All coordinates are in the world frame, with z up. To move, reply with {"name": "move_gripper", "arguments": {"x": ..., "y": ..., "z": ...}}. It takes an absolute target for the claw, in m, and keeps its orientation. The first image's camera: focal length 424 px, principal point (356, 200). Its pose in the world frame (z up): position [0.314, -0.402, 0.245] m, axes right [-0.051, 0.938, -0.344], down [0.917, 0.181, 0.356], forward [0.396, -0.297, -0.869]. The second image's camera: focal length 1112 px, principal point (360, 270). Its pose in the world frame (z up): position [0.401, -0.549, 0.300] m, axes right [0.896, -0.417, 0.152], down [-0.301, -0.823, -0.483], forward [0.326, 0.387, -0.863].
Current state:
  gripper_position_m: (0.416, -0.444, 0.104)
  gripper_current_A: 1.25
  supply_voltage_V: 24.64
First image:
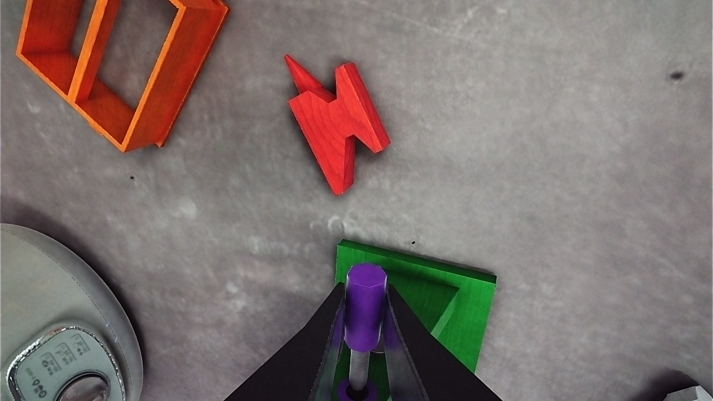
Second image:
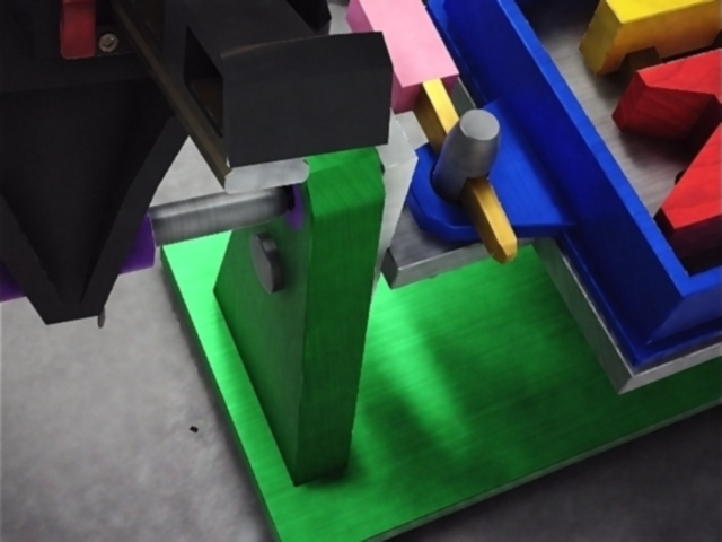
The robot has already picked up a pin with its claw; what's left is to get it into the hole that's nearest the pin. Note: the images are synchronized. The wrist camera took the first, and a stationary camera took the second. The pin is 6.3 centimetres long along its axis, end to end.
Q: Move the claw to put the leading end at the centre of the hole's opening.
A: {"name": "move_gripper", "arguments": {"x": 0.417, "y": -0.443, "z": 0.107}}
